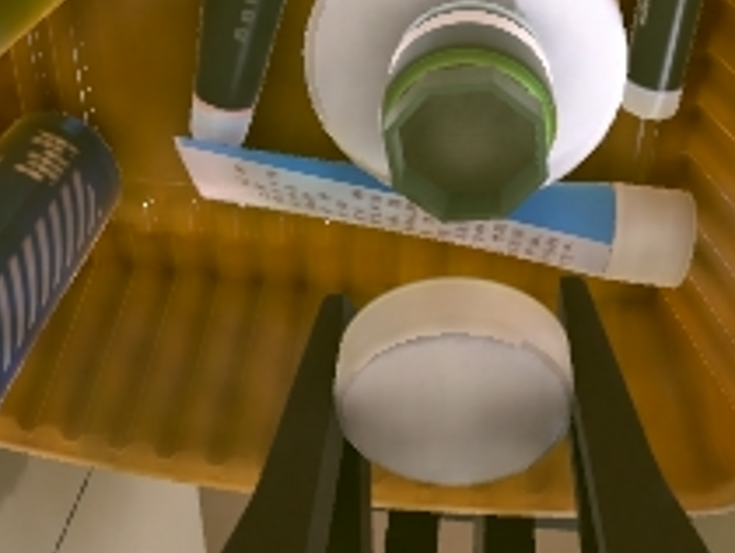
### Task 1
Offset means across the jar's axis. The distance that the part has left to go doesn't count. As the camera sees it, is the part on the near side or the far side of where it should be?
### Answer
the far side
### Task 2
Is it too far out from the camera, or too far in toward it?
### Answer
Too far out from the camera, 16.5 mm.
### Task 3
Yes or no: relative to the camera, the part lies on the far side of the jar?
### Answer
Yes
